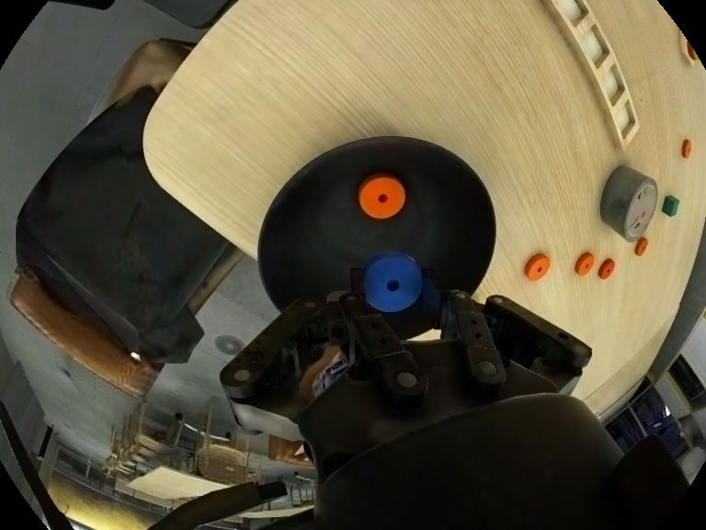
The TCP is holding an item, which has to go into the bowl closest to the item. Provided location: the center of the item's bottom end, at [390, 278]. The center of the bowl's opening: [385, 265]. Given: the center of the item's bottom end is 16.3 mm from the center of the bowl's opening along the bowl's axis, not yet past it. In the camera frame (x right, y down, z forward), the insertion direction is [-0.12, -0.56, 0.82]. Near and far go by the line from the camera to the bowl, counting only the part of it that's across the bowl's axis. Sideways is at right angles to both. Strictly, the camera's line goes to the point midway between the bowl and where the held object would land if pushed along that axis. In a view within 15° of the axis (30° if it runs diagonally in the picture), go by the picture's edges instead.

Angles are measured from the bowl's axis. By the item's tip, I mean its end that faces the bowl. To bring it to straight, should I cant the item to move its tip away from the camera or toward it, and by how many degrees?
Tip toward the camera, 13°

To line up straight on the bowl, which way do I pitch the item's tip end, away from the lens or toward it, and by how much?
Toward the lens, 13°

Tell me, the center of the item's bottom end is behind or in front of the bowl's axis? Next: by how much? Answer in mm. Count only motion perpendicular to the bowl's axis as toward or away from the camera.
in front, 1.7 mm

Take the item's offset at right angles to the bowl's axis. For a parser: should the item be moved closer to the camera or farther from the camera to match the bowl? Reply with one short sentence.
It should be moved farther from the camera.
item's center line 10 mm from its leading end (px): [393, 285]
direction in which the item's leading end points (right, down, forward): [-0.04, -0.37, 0.93]
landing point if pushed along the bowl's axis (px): [384, 263]
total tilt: 13°
